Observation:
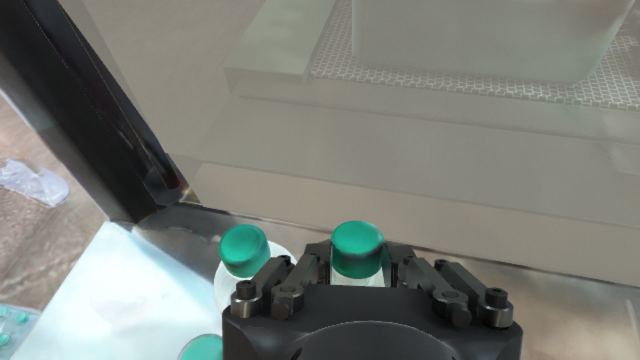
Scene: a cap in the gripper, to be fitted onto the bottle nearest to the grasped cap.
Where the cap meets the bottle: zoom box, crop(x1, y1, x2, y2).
crop(330, 210, 430, 310)
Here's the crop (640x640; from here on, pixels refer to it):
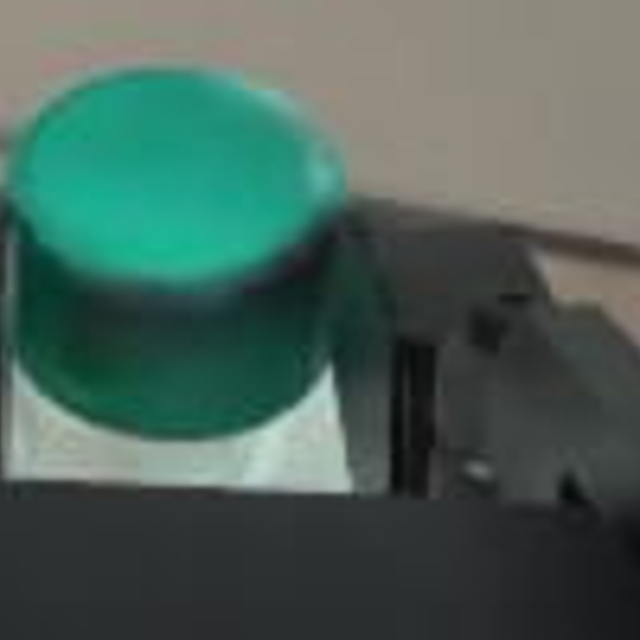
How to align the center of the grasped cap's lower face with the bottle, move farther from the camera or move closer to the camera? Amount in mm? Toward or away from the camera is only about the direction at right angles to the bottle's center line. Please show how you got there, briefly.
Leading end at (168, 313), bottle at (127, 319)
Gap along the axis ≈ 6.1 mm
Pushed straight on, it lands at (166, 344)
Its miss has a component of 23.3 px closer to the camera
Scale that way ≈ 9.67 px/mm
Offset = 23.3 / 9.67 = 2.4 mm
So: 2.4 mm farther
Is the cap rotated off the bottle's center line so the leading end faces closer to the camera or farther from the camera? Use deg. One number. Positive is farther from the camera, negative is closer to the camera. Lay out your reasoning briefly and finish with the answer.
Leading end at (168, 313)
10 mm back along its center line: (172, 234)
If it were straight, that would be at (169, 258)
The difference has a component of 26.1 px farther from the camera
At about 9.96 px/mm, that's 26.1 / 9.96 = 2.6 mm
Its upper end leans asin(2.6 / 10) = 15° that way, so its leading end points closer to the camera
So: -15
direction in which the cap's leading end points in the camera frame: [0.01, 0.81, 0.58]
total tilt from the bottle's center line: 15°
